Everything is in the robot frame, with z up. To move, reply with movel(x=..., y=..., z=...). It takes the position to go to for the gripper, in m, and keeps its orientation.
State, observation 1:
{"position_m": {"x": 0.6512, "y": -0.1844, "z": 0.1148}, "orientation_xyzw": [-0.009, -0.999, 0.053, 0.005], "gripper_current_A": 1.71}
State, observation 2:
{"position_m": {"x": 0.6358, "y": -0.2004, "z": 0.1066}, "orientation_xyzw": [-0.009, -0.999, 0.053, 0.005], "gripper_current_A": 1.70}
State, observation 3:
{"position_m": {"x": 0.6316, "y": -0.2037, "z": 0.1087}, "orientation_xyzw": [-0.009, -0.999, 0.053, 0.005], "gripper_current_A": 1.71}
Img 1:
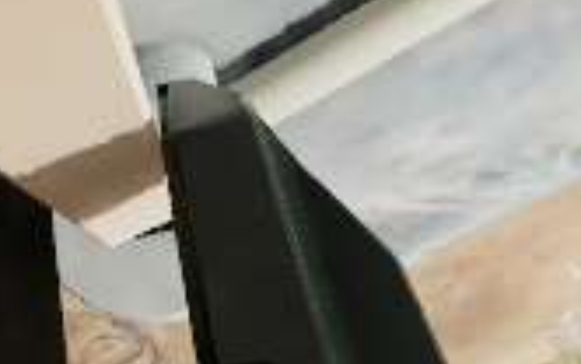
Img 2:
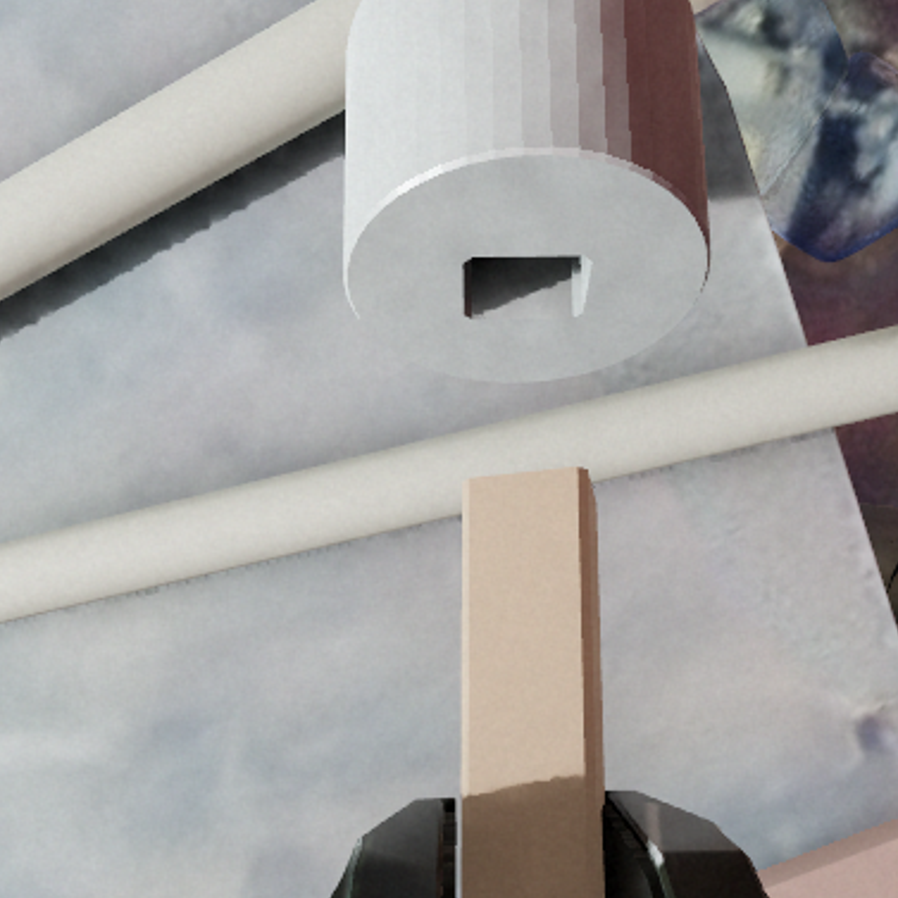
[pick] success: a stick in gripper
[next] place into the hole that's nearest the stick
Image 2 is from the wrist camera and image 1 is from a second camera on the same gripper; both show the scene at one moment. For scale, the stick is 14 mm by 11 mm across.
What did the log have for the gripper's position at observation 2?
{"x": 0.6358, "y": -0.2004, "z": 0.1066}
